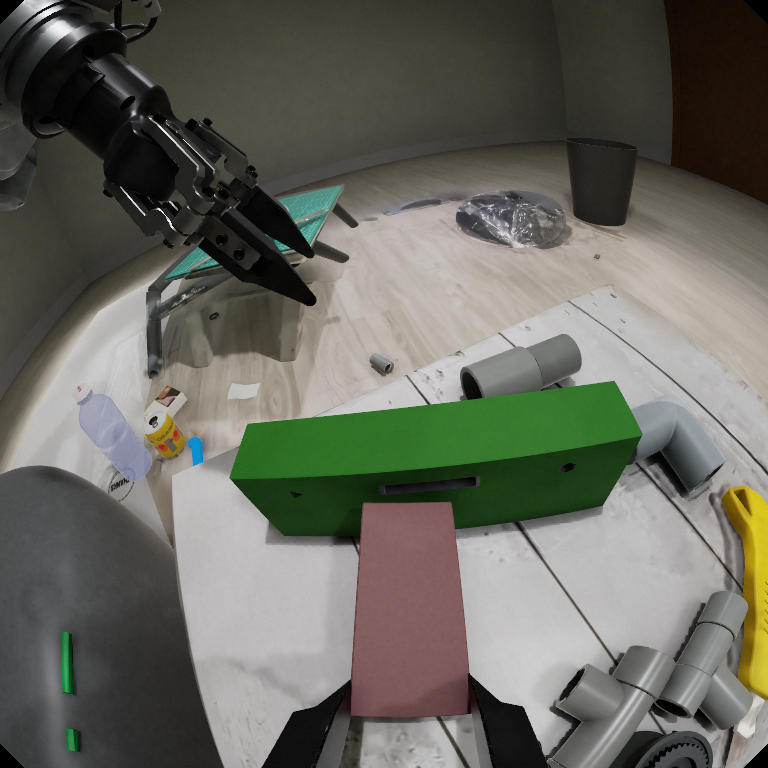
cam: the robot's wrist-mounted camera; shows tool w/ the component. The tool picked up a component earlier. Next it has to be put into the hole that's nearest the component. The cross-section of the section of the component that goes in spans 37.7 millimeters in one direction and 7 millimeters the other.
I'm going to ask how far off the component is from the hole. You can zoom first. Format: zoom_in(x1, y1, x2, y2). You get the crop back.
zoom_in(220, 348, 640, 768)
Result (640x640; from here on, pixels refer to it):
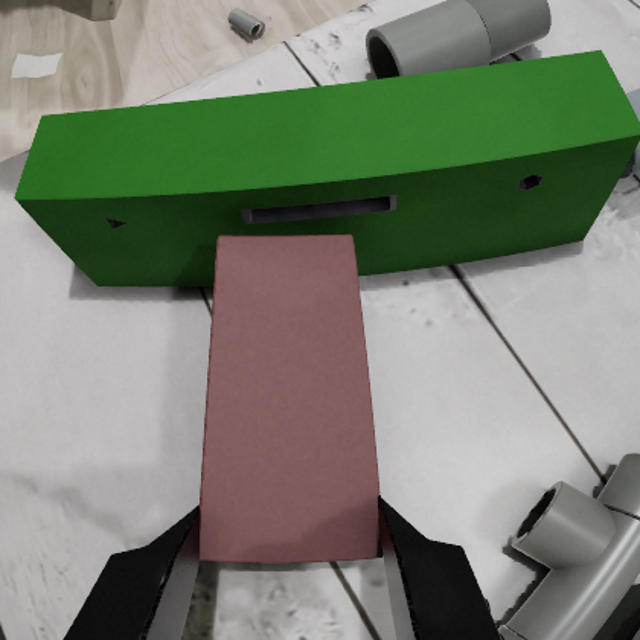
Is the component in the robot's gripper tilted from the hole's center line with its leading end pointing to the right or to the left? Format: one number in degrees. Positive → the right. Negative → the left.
-0.8
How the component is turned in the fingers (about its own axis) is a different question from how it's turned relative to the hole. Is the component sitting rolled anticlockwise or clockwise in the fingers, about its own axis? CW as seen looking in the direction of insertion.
Clockwise
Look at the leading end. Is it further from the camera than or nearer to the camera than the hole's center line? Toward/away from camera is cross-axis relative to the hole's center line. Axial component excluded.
Further
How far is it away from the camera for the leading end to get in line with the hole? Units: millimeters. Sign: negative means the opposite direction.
-4.9
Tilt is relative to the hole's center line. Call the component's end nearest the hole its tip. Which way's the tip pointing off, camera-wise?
Toward the camera.
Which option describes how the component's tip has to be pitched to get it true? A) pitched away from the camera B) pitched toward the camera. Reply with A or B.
A
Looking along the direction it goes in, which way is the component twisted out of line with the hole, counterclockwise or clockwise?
It's twisted 12.0° clockwise out of line.
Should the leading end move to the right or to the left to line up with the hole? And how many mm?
9.3 mm right
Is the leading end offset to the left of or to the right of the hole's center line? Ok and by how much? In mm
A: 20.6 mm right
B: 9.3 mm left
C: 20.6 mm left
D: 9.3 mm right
B
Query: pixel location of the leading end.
[284, 239]
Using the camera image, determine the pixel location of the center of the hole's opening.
[319, 210]
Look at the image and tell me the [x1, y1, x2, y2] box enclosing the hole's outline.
[245, 195, 390, 223]
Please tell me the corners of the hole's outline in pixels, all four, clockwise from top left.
[245, 209], [390, 195], [390, 210], [251, 223]
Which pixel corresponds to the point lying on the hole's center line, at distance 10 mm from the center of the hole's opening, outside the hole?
[320, 243]
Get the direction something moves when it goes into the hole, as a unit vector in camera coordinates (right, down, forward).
[0.03, -0.69, 0.73]
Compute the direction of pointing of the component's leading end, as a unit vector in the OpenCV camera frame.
[0.01, -0.74, 0.68]
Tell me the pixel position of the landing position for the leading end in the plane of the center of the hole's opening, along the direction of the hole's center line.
[284, 221]
